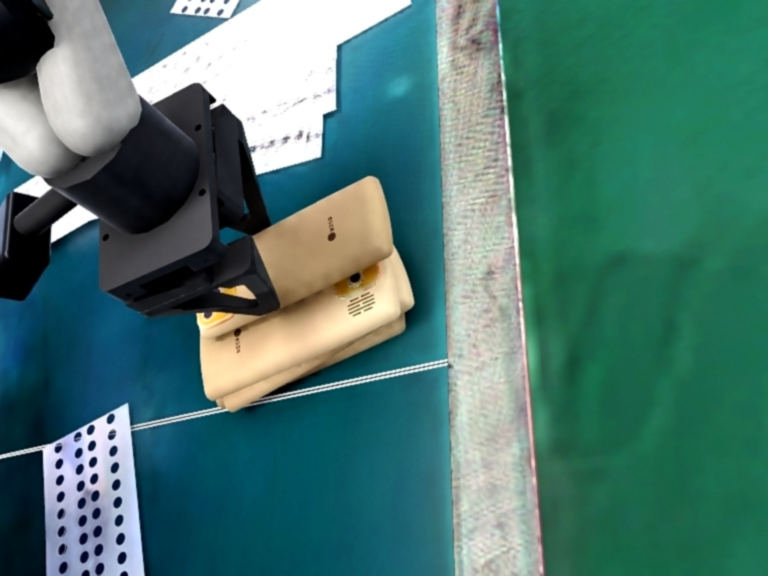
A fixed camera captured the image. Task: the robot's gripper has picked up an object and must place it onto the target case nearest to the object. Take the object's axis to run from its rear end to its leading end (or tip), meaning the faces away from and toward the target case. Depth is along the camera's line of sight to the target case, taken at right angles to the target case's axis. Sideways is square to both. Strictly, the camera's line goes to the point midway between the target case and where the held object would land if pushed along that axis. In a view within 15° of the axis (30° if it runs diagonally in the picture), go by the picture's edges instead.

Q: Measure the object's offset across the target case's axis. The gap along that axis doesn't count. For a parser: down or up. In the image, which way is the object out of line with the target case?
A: up

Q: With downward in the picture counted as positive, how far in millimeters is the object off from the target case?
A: -27.1 mm

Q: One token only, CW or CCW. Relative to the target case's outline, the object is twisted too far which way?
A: CW

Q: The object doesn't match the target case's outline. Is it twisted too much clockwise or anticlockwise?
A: clockwise

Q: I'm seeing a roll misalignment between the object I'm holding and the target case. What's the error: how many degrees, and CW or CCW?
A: 2° CW

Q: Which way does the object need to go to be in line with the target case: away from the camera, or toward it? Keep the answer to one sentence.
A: It needs to go toward the camera.

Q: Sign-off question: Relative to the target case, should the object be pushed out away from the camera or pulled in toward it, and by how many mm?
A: In toward the camera, 15.0 mm

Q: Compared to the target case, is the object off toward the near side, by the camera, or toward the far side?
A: Toward the far side, 15.0 mm.
